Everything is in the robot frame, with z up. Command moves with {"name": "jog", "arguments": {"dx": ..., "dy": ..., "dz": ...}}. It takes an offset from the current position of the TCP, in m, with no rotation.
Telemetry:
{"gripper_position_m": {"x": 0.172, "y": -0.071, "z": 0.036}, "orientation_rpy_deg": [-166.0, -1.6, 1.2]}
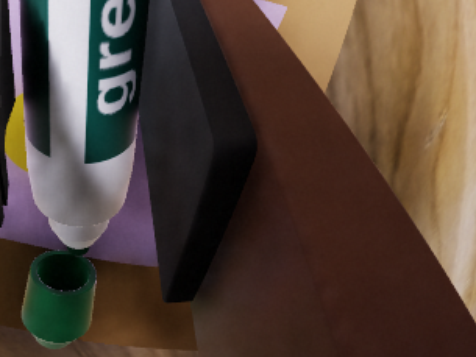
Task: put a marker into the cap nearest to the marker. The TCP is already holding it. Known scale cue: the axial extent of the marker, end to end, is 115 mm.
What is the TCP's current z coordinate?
0.036
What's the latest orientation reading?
[-166.0, -1.6, 1.2]
